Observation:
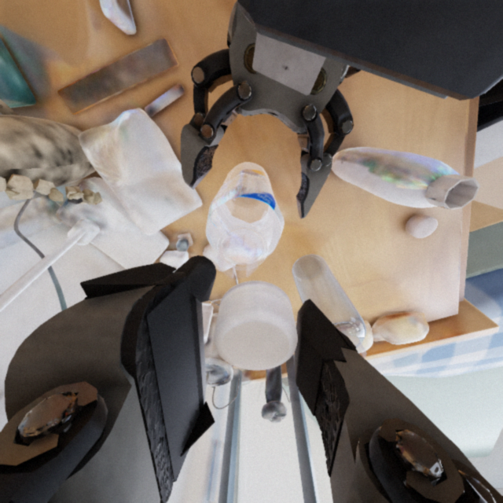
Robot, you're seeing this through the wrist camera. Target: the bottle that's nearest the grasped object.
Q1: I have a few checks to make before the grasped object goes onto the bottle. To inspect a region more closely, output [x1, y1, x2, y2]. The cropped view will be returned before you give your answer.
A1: [170, 210, 330, 370]
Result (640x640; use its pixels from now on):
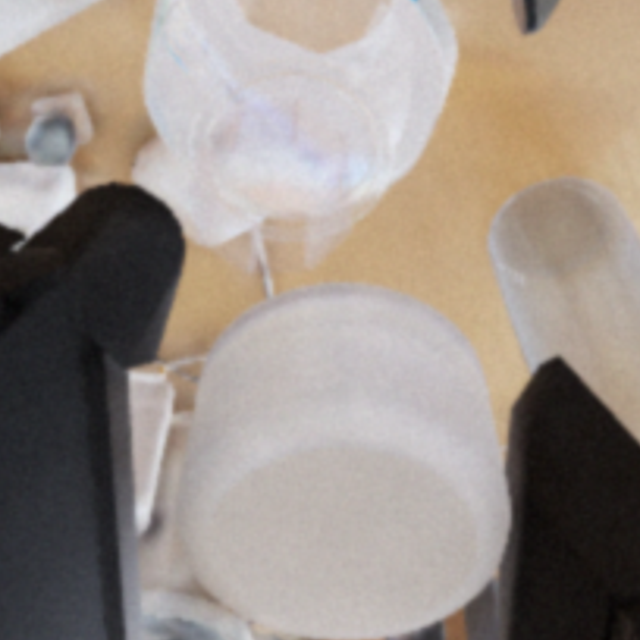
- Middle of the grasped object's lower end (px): (342, 397)
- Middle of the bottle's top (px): (271, 211)
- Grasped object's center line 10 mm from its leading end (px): (342, 474)
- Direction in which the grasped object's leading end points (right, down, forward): [0.02, -0.44, 0.90]
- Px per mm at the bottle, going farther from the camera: 5.7
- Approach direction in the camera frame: [0.00, -0.52, 0.85]
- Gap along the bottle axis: 34.5 mm
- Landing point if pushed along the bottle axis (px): (338, 210)
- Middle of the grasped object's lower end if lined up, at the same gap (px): (249, 398)
